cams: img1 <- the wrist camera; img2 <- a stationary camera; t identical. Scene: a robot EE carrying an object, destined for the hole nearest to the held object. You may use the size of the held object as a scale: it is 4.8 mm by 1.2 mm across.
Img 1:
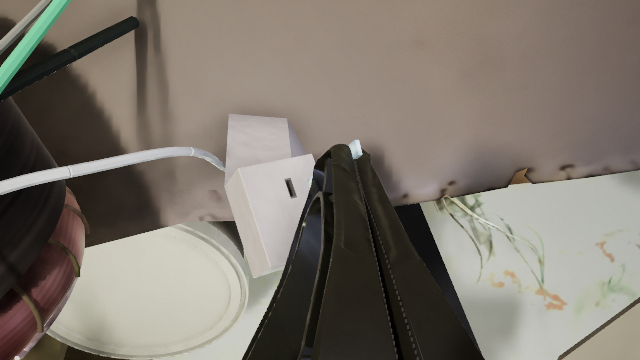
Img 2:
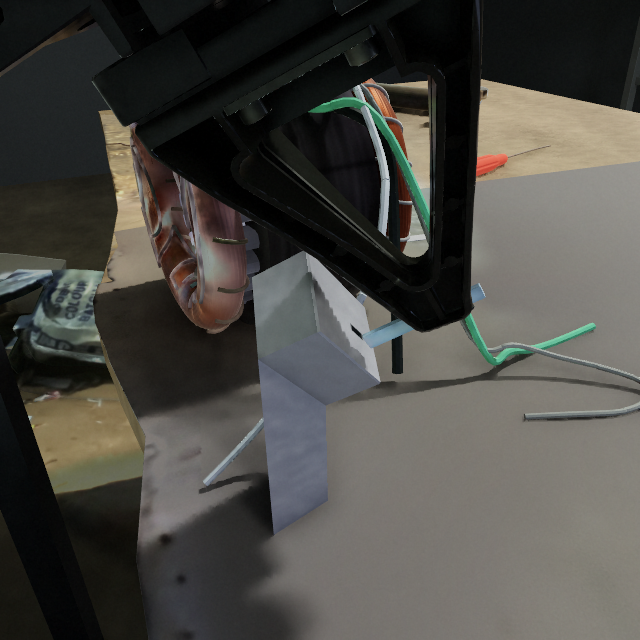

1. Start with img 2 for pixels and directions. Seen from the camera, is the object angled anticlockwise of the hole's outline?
No
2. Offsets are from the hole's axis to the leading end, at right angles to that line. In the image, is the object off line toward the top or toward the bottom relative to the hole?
Toward the bottom
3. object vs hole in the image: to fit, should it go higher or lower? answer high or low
high
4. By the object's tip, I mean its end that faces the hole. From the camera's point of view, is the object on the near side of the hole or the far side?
The near side.
